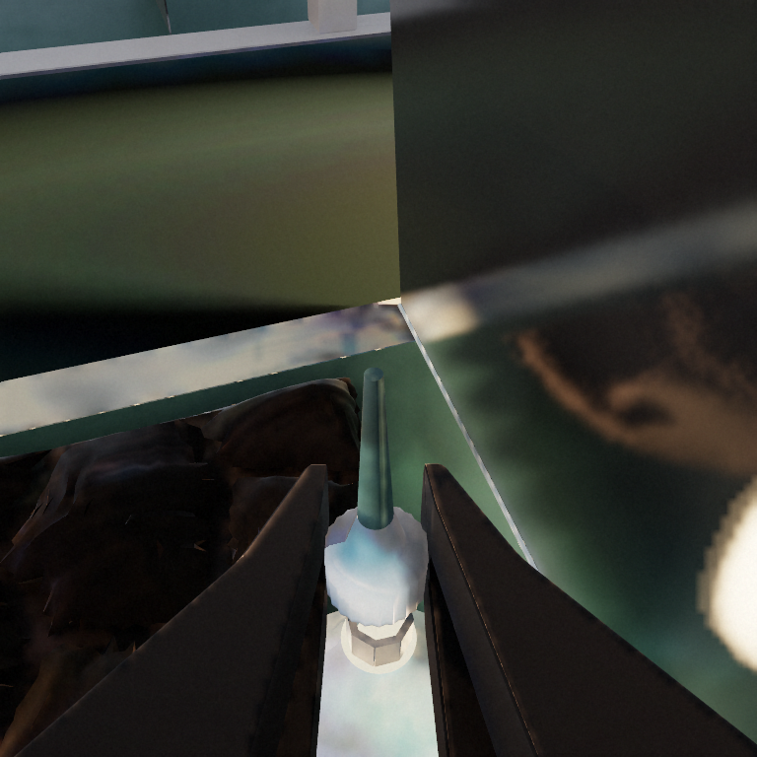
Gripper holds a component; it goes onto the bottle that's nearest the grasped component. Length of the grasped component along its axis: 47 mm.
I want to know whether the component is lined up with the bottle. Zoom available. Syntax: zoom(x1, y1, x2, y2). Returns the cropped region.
zoom(170, 327, 600, 757)
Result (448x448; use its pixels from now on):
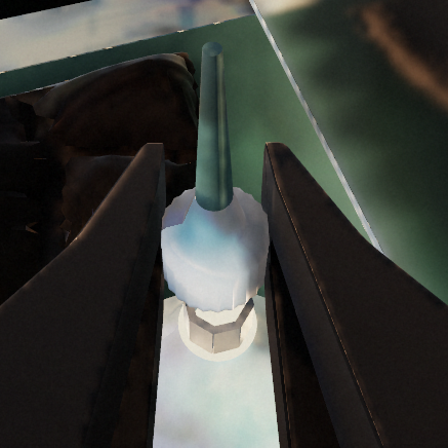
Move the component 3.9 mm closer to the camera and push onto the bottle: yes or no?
No. That move goes the wrong way. Shift the component 3.9 mm farther from the camera. Then slide it straight on.
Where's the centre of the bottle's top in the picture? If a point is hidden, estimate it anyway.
[218, 300]
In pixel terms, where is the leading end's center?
[215, 262]
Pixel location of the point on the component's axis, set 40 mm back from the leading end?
[212, 89]
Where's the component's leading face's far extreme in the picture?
[217, 216]
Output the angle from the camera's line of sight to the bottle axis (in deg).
27°
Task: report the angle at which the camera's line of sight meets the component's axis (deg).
29°
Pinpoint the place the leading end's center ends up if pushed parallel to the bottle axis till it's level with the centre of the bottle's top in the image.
[213, 321]
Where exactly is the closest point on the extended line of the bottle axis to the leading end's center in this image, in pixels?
[221, 240]
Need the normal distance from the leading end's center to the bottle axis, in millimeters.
4.0 mm
